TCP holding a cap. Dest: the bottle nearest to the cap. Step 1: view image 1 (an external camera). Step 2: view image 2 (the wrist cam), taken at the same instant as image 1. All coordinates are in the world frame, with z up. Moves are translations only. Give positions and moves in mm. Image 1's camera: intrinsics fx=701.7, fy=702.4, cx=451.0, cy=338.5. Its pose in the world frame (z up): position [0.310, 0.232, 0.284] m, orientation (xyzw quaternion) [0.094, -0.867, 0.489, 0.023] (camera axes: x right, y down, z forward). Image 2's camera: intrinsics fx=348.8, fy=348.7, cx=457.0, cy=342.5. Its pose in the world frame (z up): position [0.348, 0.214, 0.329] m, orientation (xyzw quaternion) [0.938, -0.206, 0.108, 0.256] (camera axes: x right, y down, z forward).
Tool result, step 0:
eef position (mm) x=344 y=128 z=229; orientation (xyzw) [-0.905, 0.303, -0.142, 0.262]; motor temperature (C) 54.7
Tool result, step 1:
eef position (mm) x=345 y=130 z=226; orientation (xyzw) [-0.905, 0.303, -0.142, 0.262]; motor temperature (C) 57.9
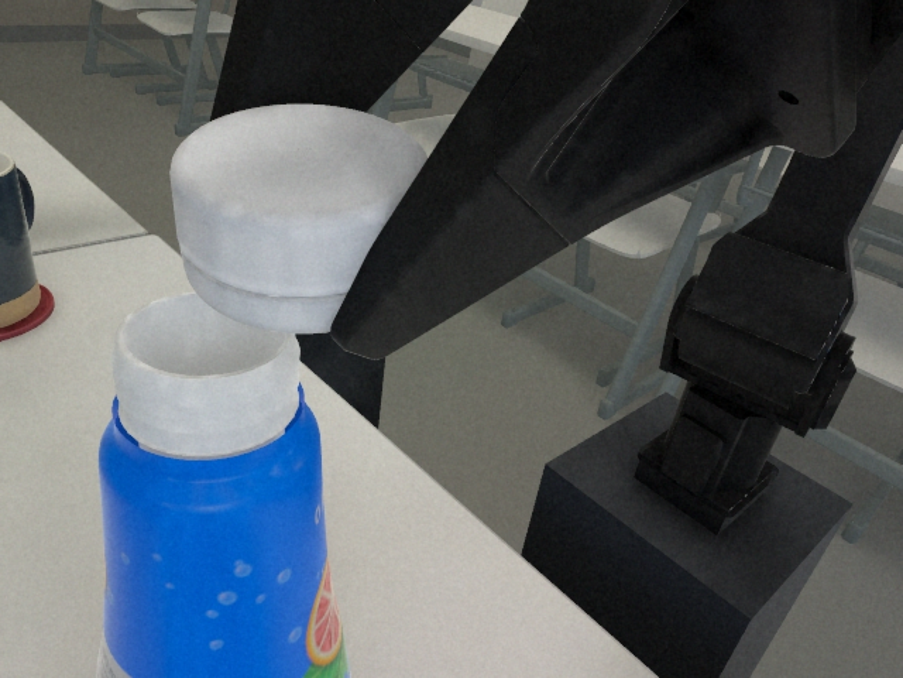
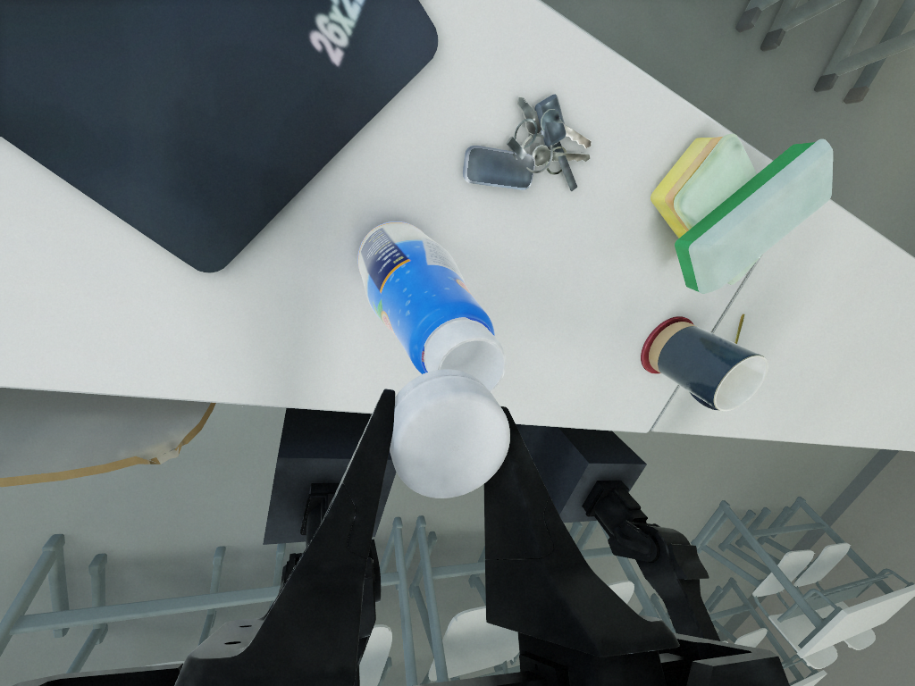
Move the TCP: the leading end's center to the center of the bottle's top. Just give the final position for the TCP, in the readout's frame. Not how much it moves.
x=365 y=128 z=206
